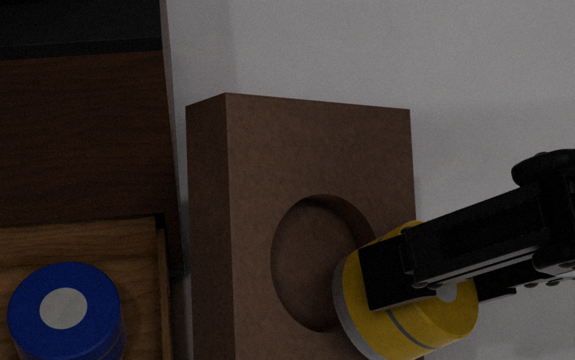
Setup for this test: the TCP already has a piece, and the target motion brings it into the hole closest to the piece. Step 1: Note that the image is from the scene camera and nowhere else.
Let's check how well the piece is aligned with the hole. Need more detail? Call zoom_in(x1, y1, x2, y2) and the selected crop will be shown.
zoom_in(210, 80, 490, 360)
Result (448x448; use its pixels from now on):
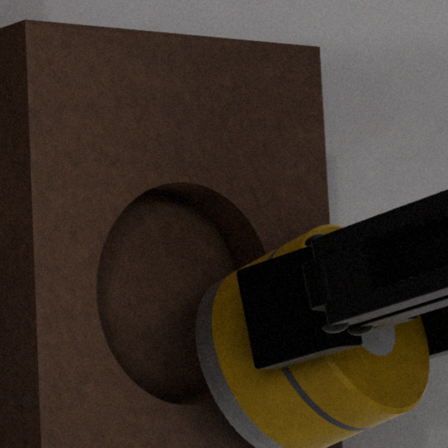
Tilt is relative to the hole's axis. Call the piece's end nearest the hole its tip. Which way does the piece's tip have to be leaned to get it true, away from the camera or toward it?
Away
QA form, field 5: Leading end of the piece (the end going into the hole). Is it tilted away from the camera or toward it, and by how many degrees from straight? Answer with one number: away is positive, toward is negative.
-13.6°
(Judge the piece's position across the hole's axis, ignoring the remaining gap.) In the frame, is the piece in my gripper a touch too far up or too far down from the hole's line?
down
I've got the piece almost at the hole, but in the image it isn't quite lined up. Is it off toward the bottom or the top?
bottom
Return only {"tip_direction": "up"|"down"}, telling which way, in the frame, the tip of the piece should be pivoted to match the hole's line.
{"tip_direction": "up"}
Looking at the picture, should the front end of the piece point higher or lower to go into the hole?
higher
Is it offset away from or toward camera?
Away
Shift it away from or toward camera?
Toward
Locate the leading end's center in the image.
(261, 367)
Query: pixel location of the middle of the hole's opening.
(188, 292)
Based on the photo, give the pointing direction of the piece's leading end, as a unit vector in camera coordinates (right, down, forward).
[-0.69, 0.43, 0.58]
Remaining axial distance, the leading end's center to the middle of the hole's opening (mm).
8 mm
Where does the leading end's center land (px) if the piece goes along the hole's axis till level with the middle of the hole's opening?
(234, 368)
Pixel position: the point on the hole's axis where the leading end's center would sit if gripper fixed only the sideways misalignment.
(214, 290)
